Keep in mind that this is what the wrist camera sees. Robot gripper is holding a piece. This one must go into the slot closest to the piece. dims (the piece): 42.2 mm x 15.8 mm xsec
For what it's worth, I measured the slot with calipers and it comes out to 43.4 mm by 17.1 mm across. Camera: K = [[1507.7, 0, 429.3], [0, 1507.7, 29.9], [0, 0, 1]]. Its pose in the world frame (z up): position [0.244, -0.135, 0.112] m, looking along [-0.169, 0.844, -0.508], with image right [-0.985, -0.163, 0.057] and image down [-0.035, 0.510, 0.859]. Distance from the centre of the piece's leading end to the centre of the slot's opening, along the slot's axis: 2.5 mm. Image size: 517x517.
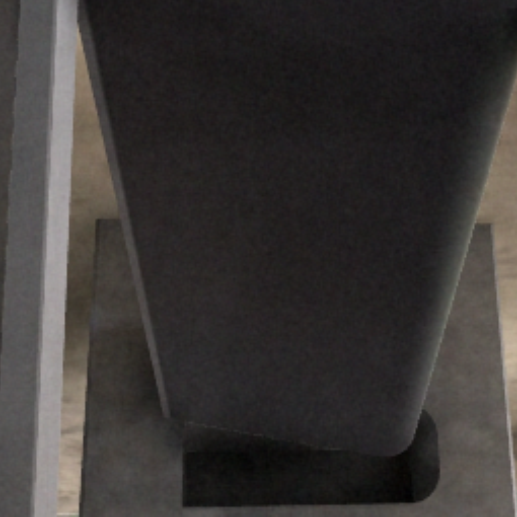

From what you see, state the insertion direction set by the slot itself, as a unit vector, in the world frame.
[0.00, 1.00, 0.00]

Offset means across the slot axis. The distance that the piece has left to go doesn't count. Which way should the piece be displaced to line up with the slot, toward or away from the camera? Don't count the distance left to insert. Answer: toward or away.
toward

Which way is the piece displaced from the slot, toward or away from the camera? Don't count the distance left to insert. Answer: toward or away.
away

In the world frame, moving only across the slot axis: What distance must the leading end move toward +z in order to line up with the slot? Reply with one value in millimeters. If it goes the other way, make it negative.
+9.6

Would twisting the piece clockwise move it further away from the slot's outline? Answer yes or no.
Yes

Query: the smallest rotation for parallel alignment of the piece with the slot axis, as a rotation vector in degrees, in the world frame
[0, 0, -4]

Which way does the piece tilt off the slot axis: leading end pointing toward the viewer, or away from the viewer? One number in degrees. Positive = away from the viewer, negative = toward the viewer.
+2
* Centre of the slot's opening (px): (312, 453)
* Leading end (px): (296, 394)
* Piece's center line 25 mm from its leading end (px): (298, 346)
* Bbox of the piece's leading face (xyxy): [166, 328, 419, 454]
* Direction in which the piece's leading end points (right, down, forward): [-0.09, 0.51, 0.86]
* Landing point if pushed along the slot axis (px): (295, 398)
